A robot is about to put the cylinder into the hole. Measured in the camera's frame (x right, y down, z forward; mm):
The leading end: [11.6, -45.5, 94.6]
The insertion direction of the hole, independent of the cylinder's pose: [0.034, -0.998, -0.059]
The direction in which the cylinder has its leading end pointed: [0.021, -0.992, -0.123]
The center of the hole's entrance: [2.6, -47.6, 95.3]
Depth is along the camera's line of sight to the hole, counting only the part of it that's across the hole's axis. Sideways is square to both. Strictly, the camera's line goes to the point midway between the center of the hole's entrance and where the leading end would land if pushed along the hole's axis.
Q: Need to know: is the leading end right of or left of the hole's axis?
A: right
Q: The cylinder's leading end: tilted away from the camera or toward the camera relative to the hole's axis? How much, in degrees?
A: toward, 4 degrees
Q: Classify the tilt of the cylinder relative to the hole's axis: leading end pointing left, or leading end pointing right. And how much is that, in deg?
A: left, 1 degree
